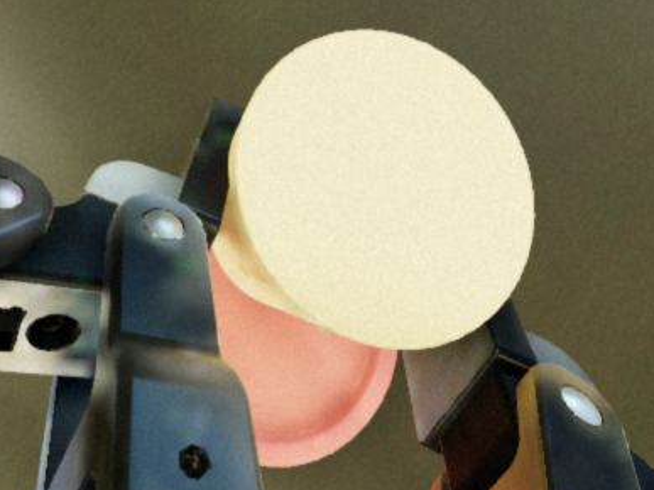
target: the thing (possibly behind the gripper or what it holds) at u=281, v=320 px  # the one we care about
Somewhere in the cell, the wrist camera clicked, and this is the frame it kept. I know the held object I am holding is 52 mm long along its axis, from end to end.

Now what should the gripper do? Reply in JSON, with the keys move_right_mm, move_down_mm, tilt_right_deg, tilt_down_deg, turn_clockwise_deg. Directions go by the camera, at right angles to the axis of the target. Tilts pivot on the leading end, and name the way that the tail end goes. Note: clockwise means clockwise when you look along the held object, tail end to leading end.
{"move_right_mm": -1.7, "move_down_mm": 21.2, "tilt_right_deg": -2, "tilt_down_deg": 3, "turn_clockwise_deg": 0}
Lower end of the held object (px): (289, 217)
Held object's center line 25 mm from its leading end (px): (327, 201)
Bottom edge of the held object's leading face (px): (293, 309)
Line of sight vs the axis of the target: 14.5 degrees
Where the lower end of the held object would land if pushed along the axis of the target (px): (285, 218)
